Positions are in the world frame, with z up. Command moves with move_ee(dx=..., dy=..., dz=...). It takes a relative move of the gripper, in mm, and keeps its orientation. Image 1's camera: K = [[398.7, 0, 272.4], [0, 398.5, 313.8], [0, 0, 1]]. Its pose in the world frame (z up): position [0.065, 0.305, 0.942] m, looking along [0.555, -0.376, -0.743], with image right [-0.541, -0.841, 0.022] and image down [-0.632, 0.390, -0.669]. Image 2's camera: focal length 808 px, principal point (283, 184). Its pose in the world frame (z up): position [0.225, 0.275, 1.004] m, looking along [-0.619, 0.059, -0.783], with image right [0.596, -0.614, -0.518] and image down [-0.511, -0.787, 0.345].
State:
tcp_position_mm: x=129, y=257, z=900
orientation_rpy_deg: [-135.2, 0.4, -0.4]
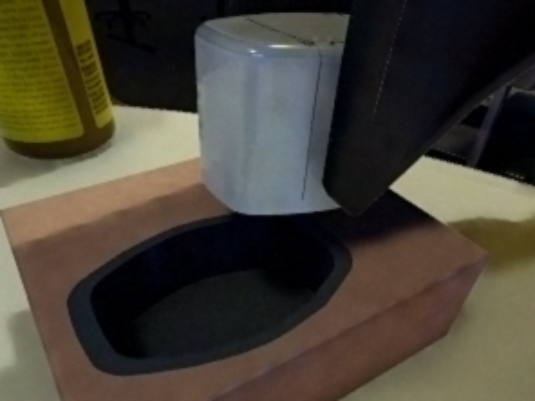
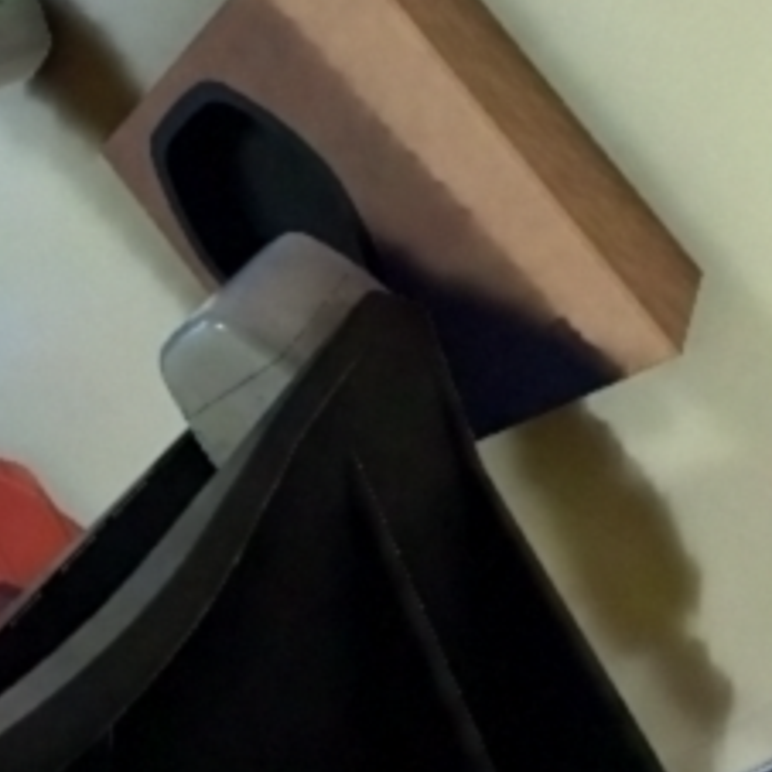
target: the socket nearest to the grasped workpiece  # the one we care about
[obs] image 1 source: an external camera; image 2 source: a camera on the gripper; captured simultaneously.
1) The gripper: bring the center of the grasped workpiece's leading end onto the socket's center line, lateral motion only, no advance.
move_ee(dx=-8, dy=27, dz=0)
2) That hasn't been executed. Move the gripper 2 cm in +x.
move_ee(dx=20, dy=0, dz=0)
